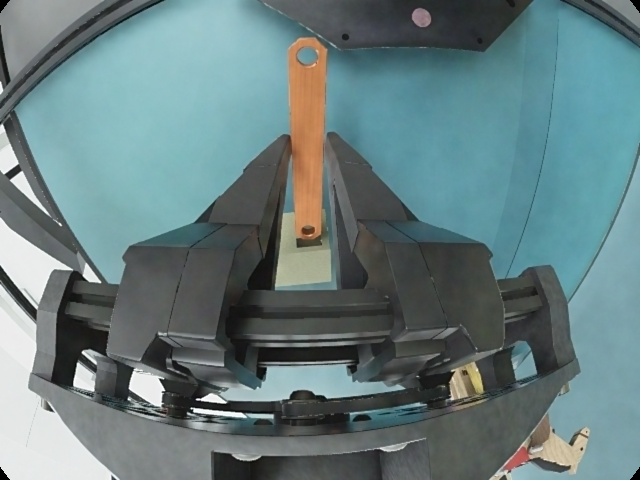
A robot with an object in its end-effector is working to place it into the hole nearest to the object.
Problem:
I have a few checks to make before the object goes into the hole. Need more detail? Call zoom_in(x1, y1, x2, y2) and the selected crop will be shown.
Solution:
zoom_in(250, 170, 360, 280)
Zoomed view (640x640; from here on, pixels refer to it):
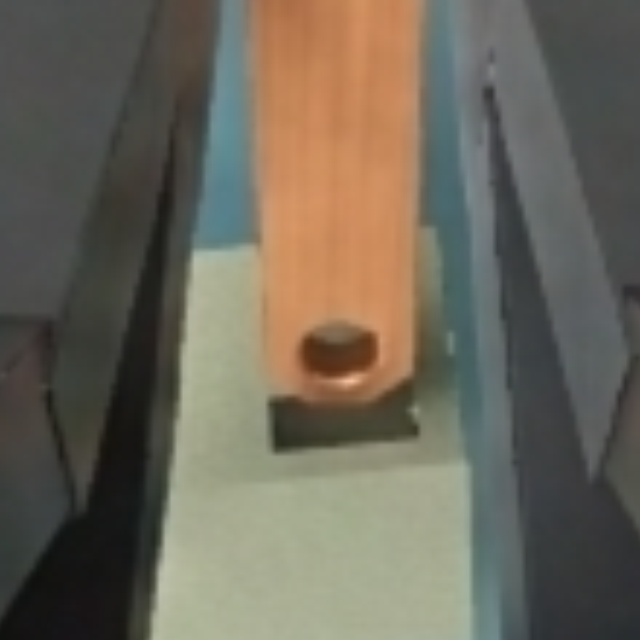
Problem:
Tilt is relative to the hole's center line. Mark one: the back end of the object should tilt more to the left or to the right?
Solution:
left
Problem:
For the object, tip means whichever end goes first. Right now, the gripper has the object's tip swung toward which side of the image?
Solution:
Left
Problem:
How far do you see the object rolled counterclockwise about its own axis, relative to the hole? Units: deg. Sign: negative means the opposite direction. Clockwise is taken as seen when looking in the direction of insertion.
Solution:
-2.0
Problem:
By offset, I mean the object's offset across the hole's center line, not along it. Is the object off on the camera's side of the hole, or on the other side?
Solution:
the other side
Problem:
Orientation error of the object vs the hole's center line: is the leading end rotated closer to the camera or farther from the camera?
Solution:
closer
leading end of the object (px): (339, 382)
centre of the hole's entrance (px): (342, 418)
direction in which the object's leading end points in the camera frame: [-0.02, 0.67, 0.74]
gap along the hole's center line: 2.4 mm
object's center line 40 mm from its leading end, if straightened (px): (298, 97)
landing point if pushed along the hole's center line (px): (341, 396)
